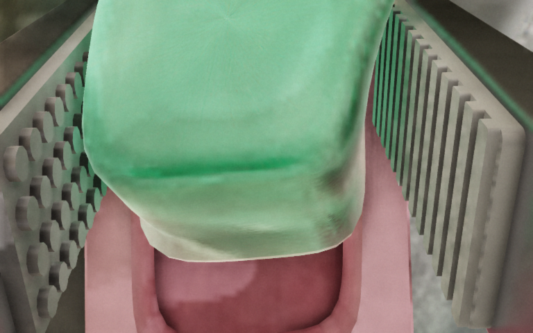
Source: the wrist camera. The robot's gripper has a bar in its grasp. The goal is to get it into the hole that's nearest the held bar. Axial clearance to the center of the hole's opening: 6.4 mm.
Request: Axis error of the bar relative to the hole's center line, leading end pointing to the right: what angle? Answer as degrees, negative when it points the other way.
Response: +1
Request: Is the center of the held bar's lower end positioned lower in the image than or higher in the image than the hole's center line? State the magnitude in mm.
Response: 18 mm higher
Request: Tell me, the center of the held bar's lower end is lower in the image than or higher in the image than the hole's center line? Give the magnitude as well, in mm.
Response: 18 mm higher
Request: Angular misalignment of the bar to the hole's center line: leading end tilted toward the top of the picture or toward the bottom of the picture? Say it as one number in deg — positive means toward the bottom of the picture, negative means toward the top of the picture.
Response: +13
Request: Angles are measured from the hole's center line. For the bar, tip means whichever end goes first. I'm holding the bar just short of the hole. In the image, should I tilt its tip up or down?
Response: Up
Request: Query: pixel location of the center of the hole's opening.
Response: (248, 230)
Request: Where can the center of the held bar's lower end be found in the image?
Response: (253, 131)
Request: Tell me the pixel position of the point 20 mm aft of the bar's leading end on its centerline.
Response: (251, 88)
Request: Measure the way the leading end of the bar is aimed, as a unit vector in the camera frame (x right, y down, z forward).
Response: [-0.01, 0.27, 0.96]
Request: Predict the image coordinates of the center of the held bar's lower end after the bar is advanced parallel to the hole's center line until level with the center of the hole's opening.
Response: (253, 135)
